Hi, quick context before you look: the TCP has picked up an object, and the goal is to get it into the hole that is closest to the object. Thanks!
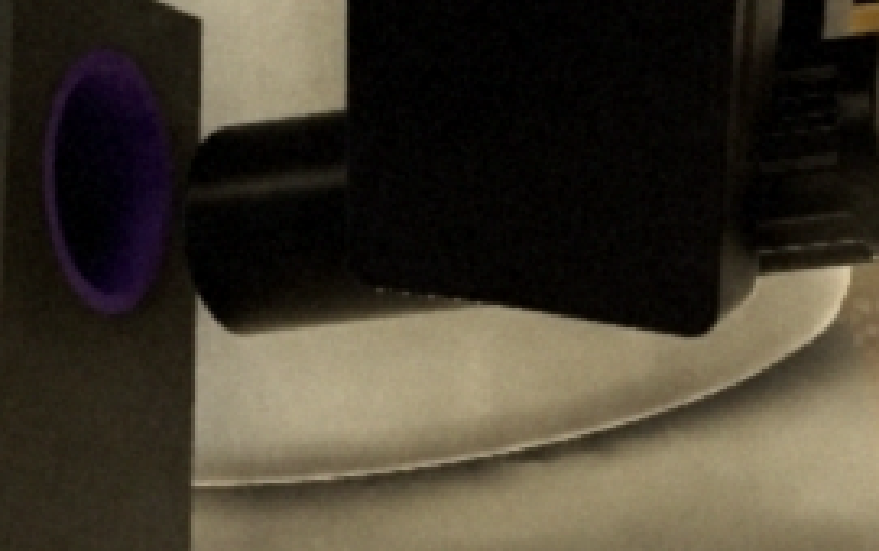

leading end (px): (234, 231)
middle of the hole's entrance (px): (111, 179)
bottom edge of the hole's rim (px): (116, 294)
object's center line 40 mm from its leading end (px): (872, 146)
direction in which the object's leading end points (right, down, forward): [-0.94, 0.16, 0.30]
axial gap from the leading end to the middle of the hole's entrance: 4.6 mm
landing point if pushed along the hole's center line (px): (165, 235)
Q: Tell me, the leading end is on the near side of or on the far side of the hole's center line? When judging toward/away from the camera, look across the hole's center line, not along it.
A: far side
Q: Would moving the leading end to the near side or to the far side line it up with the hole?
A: near side
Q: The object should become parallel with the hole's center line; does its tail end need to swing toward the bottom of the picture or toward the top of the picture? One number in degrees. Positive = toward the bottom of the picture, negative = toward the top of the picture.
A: 3.3
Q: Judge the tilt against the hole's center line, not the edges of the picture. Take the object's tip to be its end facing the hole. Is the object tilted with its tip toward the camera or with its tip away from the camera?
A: It's tilted 3.9° with its tip away from the camera.
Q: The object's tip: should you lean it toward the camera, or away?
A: toward
